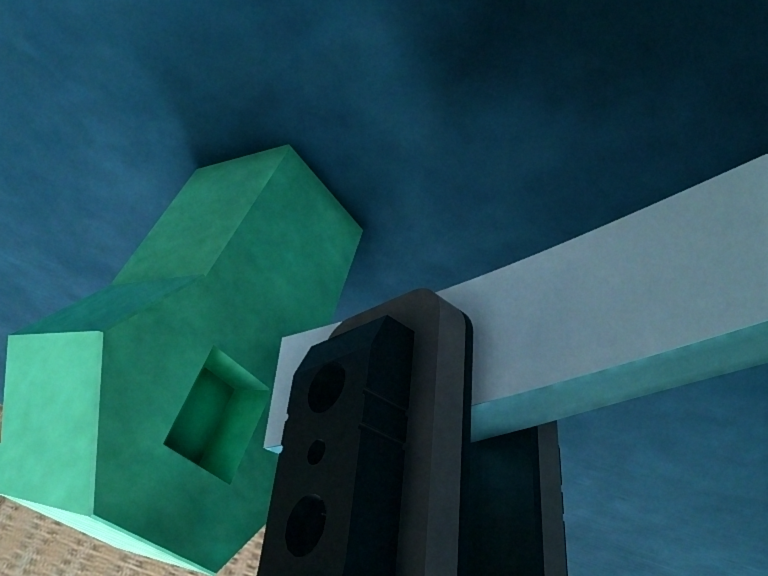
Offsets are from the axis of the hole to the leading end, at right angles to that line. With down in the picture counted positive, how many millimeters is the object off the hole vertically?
-2.3 mm
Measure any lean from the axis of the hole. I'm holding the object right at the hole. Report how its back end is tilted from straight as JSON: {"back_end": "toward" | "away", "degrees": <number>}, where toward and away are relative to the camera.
{"back_end": "toward", "degrees": 5}
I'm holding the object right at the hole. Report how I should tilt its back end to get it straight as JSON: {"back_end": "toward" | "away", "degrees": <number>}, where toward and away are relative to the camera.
{"back_end": "away", "degrees": 5}
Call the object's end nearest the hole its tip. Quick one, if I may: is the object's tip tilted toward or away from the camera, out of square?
Away
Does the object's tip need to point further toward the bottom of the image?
No
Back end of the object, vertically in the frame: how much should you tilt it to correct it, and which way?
15°, down
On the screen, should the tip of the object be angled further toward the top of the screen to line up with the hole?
Yes
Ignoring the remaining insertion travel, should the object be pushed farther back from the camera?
Yes.
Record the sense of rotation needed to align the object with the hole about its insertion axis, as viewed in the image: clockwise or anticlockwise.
clockwise
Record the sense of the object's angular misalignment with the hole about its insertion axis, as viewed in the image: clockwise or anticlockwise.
anticlockwise
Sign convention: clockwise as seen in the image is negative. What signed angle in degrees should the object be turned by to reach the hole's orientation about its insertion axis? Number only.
-7
